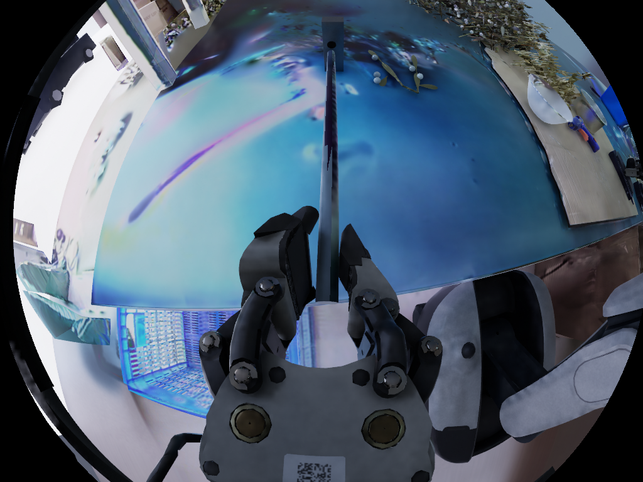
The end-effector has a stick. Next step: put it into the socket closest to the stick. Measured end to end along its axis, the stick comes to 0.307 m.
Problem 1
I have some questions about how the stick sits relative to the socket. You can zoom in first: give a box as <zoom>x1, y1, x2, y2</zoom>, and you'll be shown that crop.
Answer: <zoom>270, 0, 370, 100</zoom>
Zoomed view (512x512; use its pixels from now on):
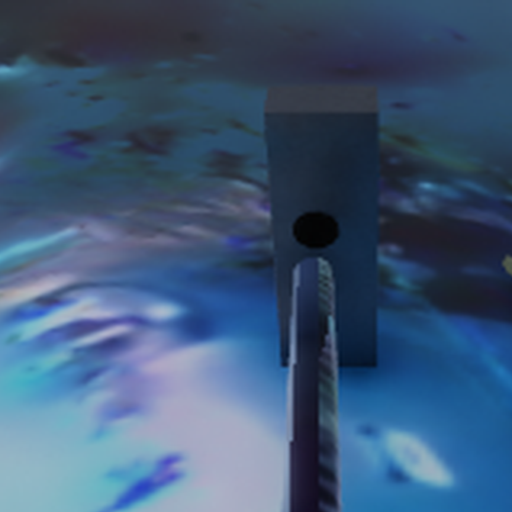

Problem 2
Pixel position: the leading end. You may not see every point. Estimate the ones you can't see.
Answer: (313, 274)

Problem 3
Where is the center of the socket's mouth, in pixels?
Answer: (315, 230)

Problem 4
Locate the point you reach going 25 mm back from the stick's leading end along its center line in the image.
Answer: (313, 304)

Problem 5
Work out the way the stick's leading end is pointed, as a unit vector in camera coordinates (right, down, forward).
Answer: [0.03, -0.92, 0.40]

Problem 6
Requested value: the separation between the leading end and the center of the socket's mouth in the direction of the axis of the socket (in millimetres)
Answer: 13.5 mm

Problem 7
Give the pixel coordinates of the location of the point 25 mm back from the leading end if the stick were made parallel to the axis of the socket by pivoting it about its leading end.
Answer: (310, 318)

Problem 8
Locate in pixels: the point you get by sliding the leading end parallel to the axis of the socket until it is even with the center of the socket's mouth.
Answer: (314, 252)

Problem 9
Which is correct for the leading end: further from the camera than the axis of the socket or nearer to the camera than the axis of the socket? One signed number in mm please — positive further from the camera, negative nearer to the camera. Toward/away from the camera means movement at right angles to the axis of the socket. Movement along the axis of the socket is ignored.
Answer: 7.6

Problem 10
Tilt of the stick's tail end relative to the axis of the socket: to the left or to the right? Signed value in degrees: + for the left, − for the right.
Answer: -1

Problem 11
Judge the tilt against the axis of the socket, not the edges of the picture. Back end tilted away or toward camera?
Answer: toward

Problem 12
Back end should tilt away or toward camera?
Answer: away

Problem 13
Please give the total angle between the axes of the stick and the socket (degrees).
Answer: 10 deg
